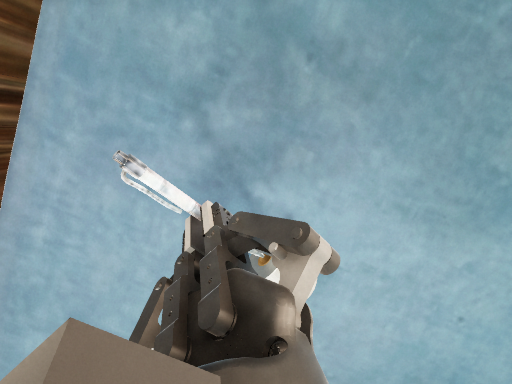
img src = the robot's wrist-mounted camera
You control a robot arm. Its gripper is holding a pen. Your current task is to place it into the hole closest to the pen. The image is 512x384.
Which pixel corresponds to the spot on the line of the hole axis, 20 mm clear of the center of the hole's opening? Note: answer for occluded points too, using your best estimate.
(249, 244)
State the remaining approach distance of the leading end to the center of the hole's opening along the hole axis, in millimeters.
2.4 mm
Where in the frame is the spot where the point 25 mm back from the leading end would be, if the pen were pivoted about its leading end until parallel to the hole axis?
(243, 239)
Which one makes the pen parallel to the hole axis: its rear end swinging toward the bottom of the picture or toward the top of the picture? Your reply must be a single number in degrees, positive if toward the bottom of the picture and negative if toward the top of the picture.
-4
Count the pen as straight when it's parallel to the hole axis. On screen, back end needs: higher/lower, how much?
Higher, 4°
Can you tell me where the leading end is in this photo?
(263, 256)
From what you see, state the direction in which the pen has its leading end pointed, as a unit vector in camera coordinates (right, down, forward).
[0.62, 0.55, 0.56]
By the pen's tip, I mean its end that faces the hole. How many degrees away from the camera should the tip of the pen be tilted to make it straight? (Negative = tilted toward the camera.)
-12°
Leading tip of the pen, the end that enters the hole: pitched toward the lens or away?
Away
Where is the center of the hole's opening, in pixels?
(265, 257)
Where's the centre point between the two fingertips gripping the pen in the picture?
(207, 222)
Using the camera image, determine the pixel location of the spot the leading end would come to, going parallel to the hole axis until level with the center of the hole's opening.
(265, 257)
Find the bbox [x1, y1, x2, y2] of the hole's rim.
[259, 250, 271, 264]
